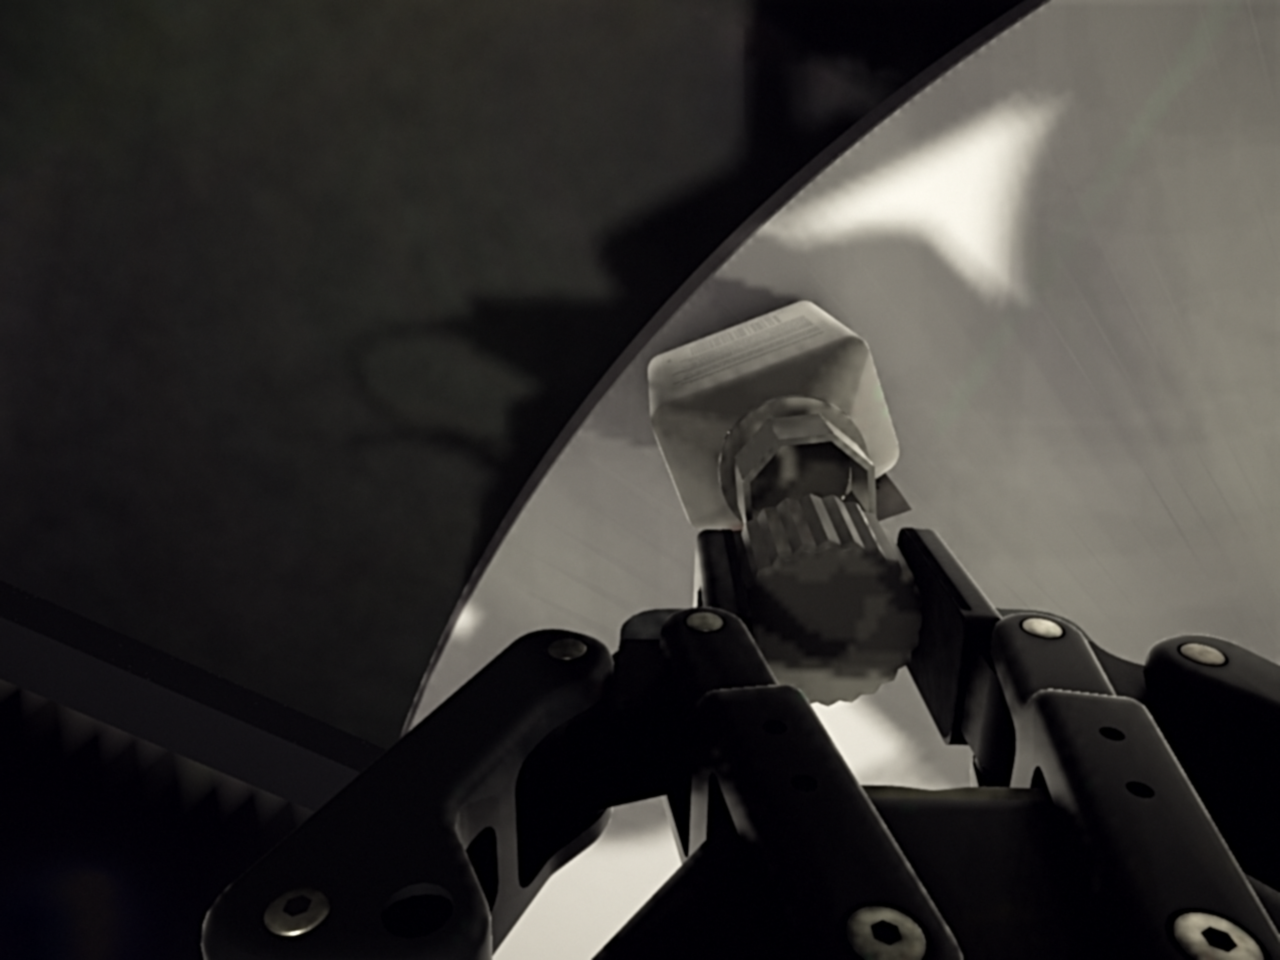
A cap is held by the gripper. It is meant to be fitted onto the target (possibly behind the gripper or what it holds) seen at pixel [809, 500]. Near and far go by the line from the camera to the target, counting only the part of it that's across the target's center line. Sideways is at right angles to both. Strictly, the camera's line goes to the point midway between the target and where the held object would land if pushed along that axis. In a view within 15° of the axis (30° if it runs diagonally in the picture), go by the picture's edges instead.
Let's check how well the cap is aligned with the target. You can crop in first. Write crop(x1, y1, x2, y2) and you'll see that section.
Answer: crop(610, 410, 980, 780)
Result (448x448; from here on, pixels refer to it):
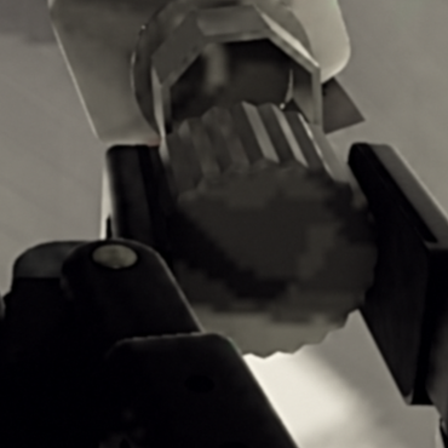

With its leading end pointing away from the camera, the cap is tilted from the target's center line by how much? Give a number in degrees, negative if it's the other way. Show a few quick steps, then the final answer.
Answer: If it were straight, the cap would be seen about 26° from end-on
It's seen about 30° from end-on
Its tail end leans 30 - 26 = 4° away from the camera, so its leading end points toward the camera
Answer: -4

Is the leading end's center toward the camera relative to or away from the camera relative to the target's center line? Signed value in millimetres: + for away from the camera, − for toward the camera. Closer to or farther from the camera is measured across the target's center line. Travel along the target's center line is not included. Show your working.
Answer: Leading end at (241, 199), target at (242, 109)
Gap along the axis ≈ 12.3 mm
Pushed straight on, it lands at (228, 168)
Its miss has a component of 48.5 px away from the camera
Scale that way ≈ 5.67 px/mm
Offset = 48.5 / 5.67 = 8.6 mm
Answer: 8.6

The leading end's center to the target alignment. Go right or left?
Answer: Right

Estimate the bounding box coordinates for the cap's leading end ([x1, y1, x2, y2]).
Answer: [134, 101, 349, 291]

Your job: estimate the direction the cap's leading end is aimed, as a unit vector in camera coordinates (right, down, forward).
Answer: [0.00, -0.38, 0.92]
